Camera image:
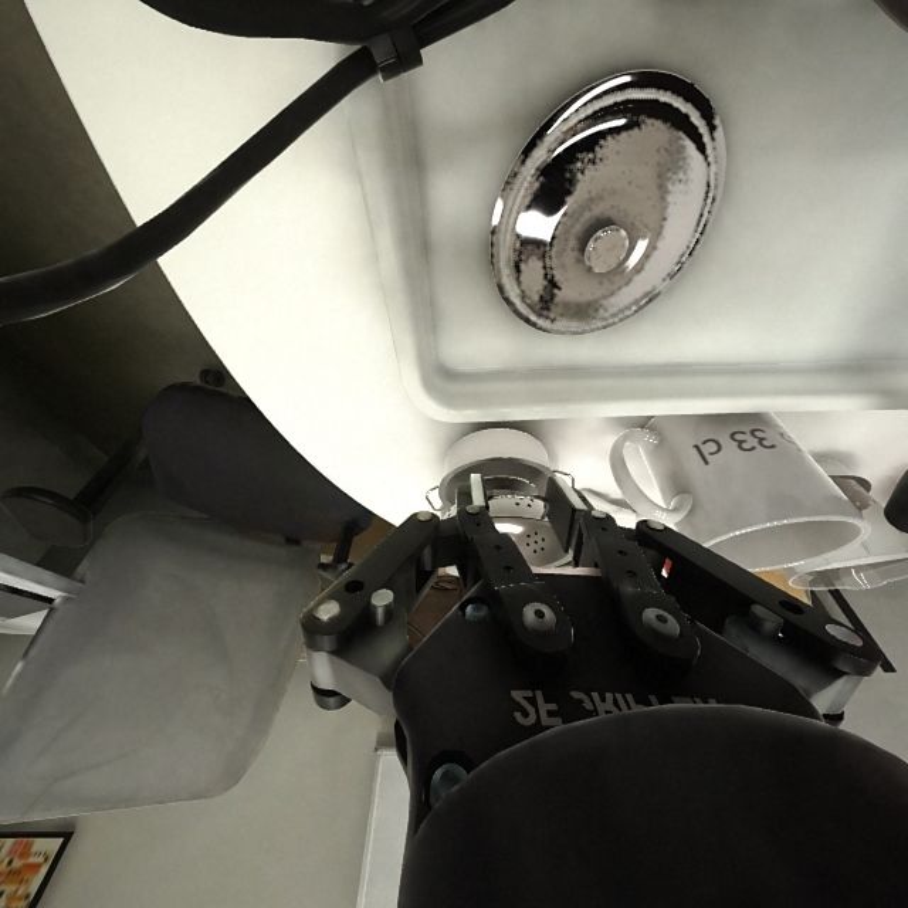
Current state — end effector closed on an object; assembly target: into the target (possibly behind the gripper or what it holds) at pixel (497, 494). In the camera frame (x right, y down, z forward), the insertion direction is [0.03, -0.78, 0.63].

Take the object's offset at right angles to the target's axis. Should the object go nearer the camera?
No
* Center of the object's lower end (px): (498, 496)
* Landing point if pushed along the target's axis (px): (497, 475)
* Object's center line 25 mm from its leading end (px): (500, 529)
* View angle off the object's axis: 61°
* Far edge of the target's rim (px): (499, 519)
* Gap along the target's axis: 19.2 mm
